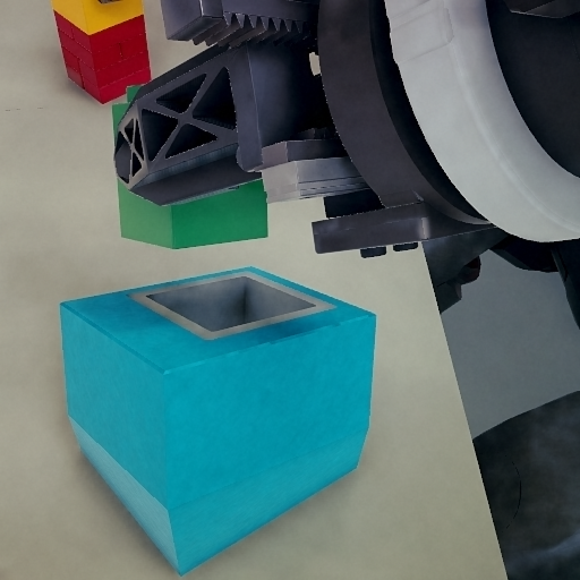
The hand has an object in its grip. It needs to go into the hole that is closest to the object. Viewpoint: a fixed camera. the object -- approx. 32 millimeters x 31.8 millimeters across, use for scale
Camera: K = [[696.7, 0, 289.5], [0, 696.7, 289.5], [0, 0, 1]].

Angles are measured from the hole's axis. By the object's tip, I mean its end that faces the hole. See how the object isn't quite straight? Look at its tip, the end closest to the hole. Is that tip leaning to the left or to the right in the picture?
Right
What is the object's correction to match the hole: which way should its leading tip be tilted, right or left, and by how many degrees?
Left, 2 degrees
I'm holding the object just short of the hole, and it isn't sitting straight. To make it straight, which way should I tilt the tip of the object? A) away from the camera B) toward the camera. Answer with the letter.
A
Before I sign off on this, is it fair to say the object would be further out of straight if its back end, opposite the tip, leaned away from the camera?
Yes
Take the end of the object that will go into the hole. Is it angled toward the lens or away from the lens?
Toward the lens
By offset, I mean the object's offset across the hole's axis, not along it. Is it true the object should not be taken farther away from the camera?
Yes
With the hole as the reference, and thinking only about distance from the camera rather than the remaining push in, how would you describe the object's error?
Further from the camera than the target
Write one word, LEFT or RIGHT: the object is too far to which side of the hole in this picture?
LEFT
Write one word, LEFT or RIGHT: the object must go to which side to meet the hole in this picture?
RIGHT
